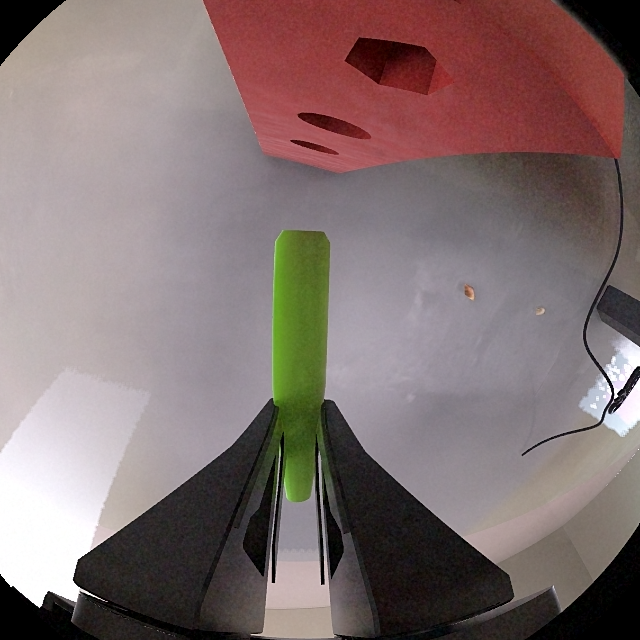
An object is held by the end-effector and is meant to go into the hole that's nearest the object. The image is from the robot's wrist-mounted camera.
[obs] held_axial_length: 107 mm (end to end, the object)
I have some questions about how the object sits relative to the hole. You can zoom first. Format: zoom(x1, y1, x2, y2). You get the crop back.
zoom(160, 60, 550, 450)
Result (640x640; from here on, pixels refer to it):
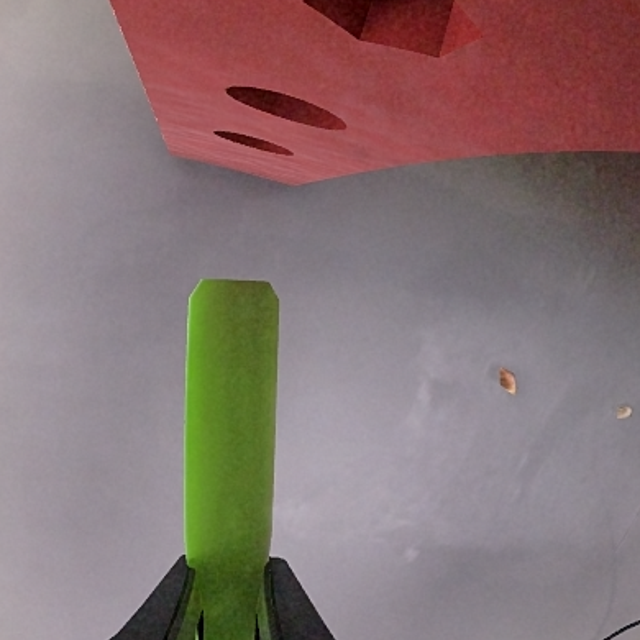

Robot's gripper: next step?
Swing the object's back end 12.6° left and 8.2° away from the camera, pivoting on its leading end. Shift the object 3 mm towards the camera. Then guide it straight in.
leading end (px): (235, 280)
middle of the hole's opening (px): (287, 108)
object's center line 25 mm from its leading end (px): (231, 420)
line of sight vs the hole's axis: 74.7°
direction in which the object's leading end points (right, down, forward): [0.04, -0.96, -0.29]
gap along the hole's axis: 31 mm
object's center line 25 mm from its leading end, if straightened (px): (202, 410)
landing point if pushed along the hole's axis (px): (283, 112)
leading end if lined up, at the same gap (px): (237, 283)
